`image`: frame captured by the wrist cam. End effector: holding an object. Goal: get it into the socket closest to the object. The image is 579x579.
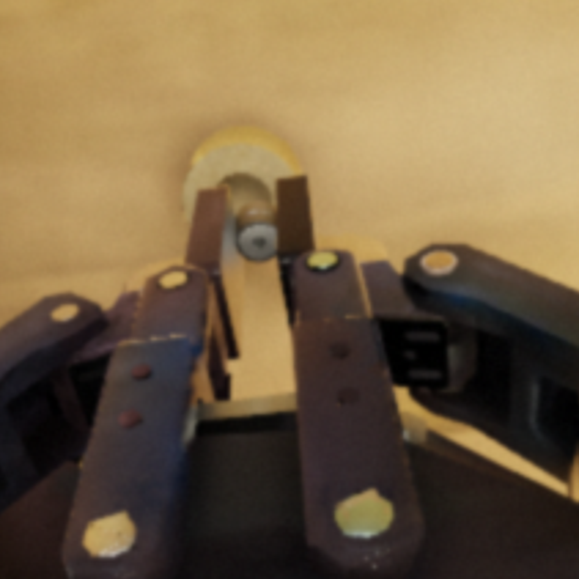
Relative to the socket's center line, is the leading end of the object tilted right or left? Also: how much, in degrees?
left, 4°
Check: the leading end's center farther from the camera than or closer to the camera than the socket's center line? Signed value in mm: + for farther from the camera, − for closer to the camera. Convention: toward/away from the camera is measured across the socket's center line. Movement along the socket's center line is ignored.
-5.1
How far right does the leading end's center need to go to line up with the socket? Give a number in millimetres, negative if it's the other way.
-4.7
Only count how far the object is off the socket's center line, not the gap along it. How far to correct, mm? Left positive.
4.7 mm
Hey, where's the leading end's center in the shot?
(258,220)
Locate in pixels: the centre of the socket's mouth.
(241,200)
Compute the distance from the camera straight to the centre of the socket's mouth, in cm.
19.2 cm
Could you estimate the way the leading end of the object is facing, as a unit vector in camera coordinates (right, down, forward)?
[0.00, -0.38, 0.92]
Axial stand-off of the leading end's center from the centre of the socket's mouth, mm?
22.8 mm
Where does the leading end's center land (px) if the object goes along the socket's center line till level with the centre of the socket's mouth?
(262,185)
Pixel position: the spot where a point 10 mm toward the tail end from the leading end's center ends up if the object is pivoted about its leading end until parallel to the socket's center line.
(256,239)
